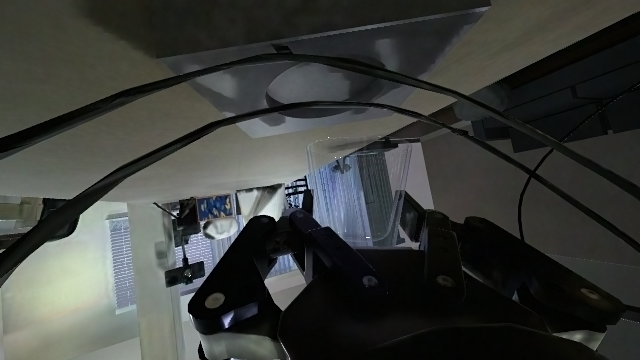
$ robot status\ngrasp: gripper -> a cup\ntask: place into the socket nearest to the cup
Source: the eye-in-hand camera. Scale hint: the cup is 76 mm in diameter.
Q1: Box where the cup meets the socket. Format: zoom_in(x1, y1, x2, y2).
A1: zoom_in(190, 0, 520, 330)
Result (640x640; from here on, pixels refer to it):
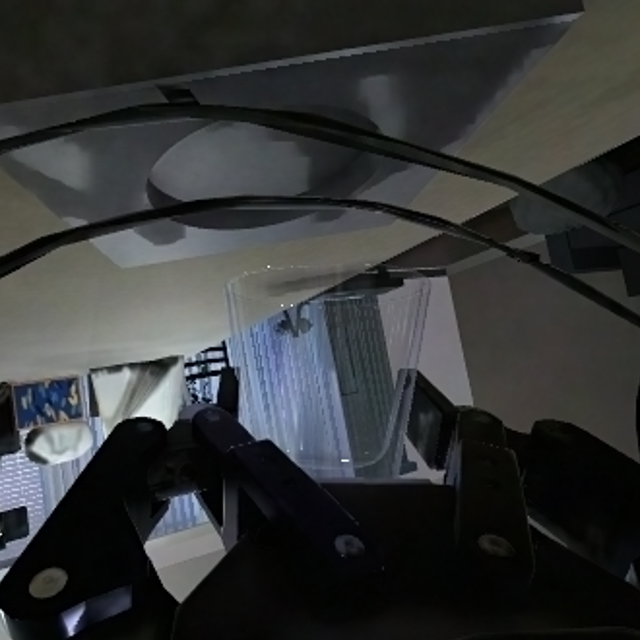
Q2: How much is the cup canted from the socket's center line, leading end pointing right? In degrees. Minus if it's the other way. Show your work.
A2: Leading end at (323, 288)
50 mm back along its center line: (321, 420)
If it were straight, that would be at (346, 419)
The difference has a component of 25.1 px left
At about 2.71 px/mm, that's 25.1 / 2.71 = 9.3 mm
Its tail end leans asin(9.3 / 50) = 11° that way, so its leading end points right
Answer: 11
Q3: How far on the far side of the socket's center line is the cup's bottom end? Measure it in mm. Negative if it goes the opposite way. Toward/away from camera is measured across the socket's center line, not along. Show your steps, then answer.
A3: Leading end at (323, 288), socket at (265, 183)
Gap along the axis ≈ 34.3 mm
Pushed straight in, it lands at (307, 203)
Its miss has a component of 28.0 px farther from the camera
Scale that way ≈ 1.17 px/mm
Offset = 28.0 / 1.17 = 23.9 mm
Answer: 23.9
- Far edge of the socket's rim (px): (276, 224)
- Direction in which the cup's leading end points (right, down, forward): [0.02, -1.00, 0.07]
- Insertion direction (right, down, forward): [-0.16, -0.98, 0.07]
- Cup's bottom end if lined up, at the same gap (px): (282, 283)
